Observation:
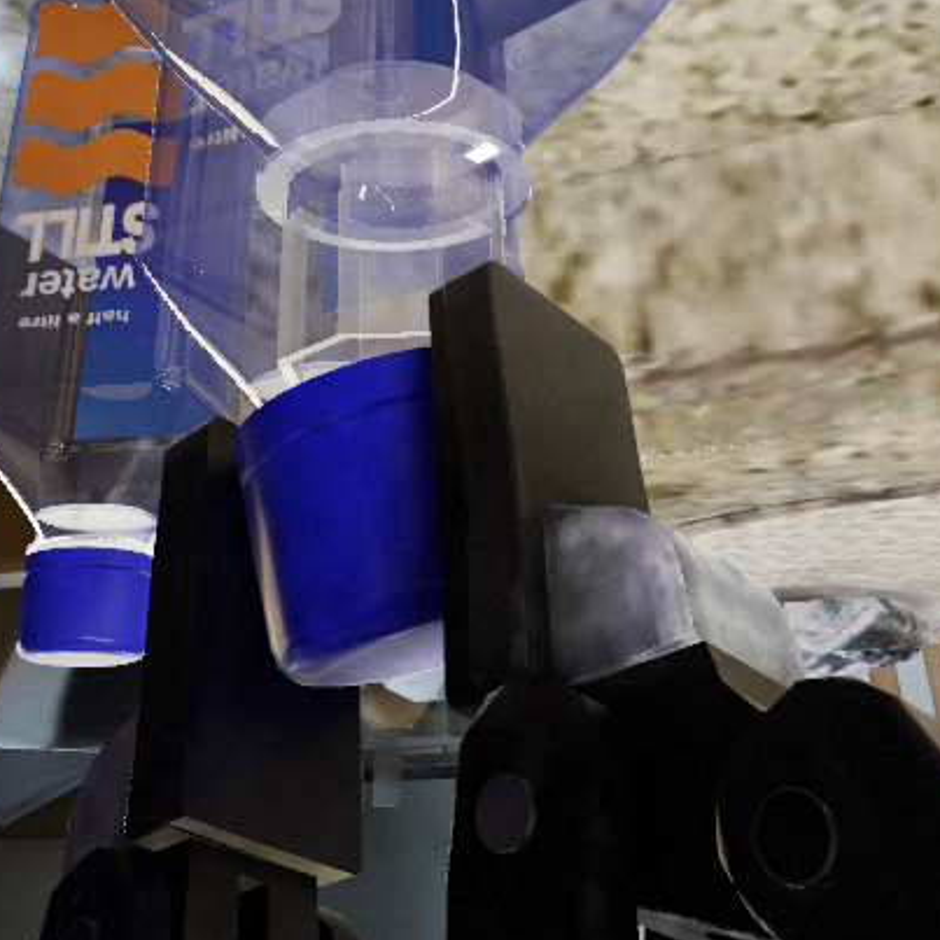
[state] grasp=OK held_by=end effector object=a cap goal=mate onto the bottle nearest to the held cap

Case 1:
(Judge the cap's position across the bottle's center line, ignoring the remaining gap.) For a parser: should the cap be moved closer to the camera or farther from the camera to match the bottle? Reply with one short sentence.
It should be moved farther from the camera.

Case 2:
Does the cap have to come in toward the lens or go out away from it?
out

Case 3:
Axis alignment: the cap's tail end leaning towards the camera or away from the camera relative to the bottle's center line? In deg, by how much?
2° towards

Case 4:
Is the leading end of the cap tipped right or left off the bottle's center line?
left

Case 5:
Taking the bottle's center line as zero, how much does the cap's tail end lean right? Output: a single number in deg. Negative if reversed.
+13

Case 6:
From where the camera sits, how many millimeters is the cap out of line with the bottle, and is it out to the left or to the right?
1 mm, to the left

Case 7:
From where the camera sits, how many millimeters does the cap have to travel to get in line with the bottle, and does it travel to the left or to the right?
1 mm, to the right
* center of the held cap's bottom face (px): (388, 411)
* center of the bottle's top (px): (396, 372)
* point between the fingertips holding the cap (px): (390, 398)
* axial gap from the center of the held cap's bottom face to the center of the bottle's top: 6 mm
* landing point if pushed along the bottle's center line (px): (388, 356)
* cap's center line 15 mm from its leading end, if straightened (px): (389, 568)
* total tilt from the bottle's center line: 13°
